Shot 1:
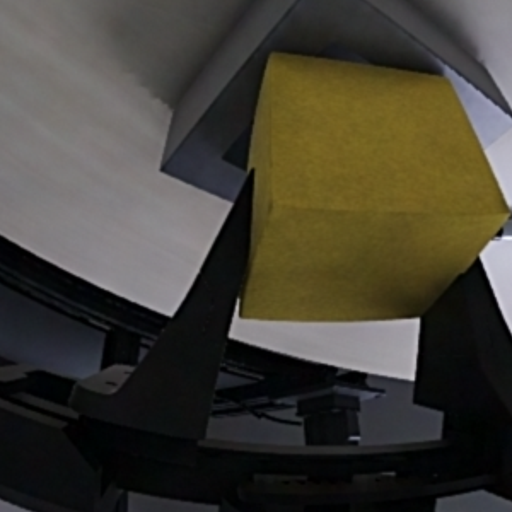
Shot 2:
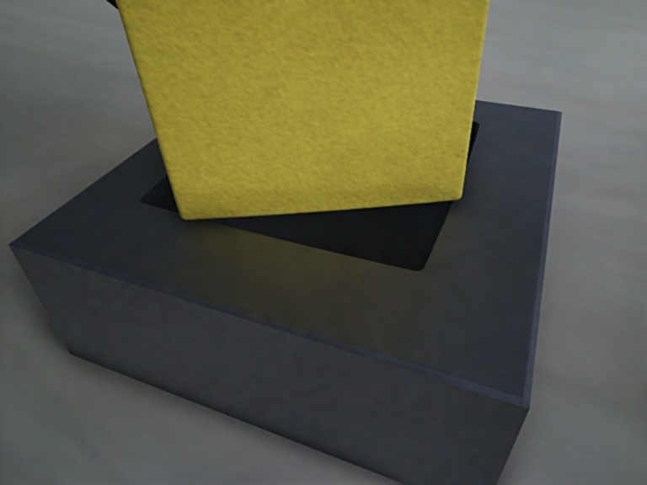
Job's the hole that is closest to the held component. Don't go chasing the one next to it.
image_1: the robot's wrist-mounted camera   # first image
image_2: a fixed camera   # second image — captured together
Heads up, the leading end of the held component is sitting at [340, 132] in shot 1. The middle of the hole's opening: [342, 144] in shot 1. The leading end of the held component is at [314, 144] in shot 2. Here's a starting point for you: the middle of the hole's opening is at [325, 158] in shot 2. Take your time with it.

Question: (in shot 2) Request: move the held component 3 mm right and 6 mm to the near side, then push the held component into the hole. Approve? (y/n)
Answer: No. Turn the held component 26° clockwise, as seen from its rear end. Then make that move, and guide it straight in.
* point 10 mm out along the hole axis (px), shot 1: [346, 164]
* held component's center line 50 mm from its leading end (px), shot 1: [359, 254]
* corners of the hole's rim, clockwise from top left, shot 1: [330, 35], [463, 126], [350, 216], [217, 159]
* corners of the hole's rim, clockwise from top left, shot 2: [133, 202], [268, 90], [482, 122], [425, 276]
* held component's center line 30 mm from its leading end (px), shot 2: [307, 23]
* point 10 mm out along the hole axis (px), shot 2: [324, 121]
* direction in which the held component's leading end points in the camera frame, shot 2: [0.04, 0.77, 0.64]
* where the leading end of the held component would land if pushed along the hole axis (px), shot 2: [314, 146]
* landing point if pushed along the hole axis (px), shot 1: [340, 131]
